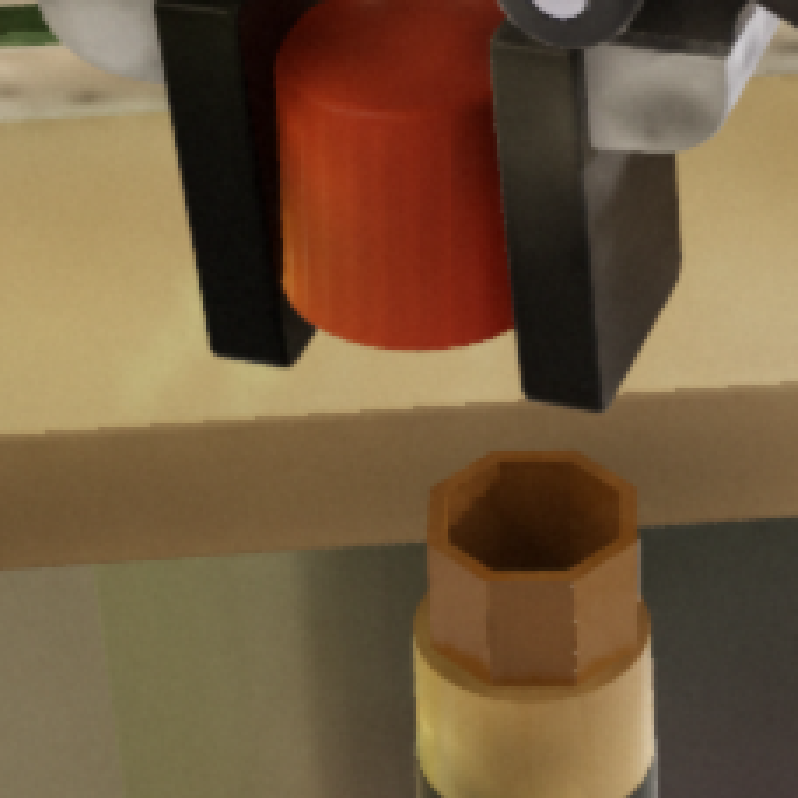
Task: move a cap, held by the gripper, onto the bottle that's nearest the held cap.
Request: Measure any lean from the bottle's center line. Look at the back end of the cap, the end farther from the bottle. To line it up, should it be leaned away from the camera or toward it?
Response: Toward it

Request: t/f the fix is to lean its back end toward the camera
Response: true

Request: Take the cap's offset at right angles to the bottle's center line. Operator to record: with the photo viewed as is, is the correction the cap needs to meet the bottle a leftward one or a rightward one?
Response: Rightward

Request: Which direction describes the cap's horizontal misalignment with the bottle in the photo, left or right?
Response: Left

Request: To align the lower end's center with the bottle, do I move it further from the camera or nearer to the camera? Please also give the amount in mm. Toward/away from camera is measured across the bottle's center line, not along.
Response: nearer, 7.1 mm
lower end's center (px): (420, 275)
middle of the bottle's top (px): (531, 514)
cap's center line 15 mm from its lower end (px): (411, 118)
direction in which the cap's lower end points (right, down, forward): [0.02, 0.80, 0.60]
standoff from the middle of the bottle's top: 20.1 mm
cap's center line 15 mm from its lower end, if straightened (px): (412, 123)
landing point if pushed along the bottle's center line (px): (430, 466)
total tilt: 3 degrees
